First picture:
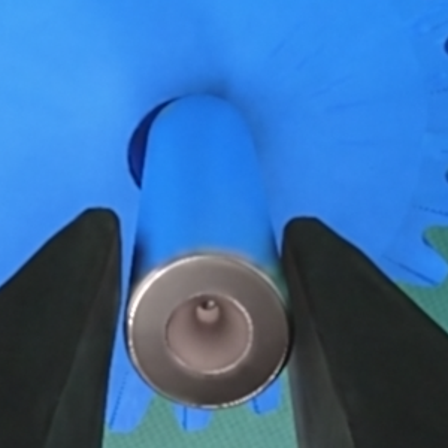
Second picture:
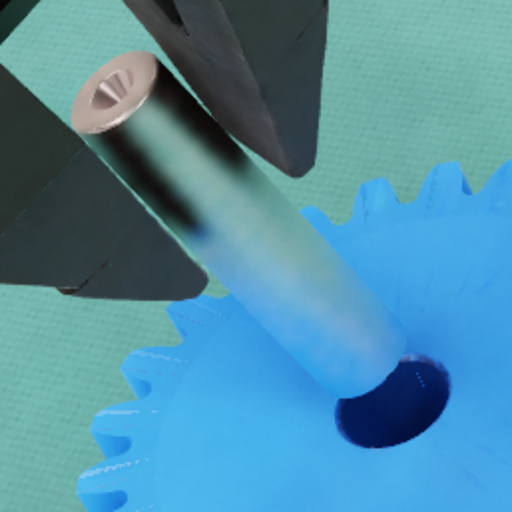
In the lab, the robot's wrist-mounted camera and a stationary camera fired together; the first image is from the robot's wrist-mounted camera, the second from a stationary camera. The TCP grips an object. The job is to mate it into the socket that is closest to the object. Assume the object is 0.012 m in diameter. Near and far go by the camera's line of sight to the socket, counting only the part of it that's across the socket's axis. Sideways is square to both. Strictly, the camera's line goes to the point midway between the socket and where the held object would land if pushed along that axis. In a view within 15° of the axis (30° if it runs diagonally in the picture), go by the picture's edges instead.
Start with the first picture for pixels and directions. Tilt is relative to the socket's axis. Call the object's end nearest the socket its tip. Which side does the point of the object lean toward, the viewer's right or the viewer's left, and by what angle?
The viewer's right, 6°

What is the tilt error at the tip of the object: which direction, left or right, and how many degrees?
Right, 6°

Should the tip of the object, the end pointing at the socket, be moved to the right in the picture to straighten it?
No

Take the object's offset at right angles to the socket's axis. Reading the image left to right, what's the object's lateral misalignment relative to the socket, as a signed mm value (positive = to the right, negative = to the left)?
+1.7 mm

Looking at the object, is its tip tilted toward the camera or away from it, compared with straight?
away

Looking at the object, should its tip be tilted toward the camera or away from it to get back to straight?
toward

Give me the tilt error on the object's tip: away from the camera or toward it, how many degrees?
Away from the camera, 12°

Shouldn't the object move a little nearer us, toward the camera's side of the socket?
No
